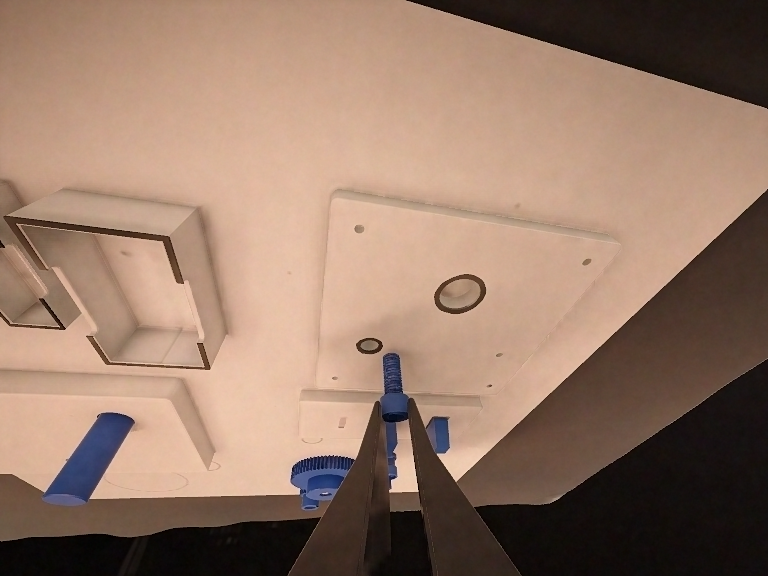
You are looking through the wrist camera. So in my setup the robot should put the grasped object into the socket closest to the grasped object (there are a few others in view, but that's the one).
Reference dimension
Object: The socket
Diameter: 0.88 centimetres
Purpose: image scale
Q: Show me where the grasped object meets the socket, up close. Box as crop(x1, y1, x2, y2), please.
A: crop(320, 320, 440, 440)
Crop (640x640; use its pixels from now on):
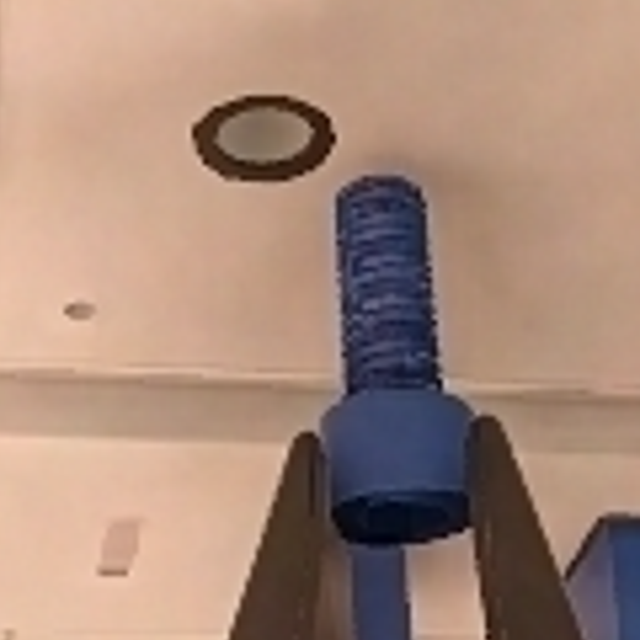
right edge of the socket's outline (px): (313, 136)
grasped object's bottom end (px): (379, 198)
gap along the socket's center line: 3 mm
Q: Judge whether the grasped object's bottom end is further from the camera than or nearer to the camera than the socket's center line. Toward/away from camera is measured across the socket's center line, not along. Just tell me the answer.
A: further
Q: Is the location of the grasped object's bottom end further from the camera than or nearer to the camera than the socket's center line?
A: further
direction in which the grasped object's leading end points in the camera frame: [-0.05, -0.73, 0.69]
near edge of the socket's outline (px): (261, 108)
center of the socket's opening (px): (264, 140)
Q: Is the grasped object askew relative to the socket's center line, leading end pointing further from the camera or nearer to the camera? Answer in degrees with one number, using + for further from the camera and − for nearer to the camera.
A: -6
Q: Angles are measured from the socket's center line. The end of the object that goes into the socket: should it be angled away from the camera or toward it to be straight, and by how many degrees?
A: Away from the camera, 6°
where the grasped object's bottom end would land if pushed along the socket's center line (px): (376, 171)
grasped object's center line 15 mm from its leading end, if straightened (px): (395, 346)
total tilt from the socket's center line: 6 degrees
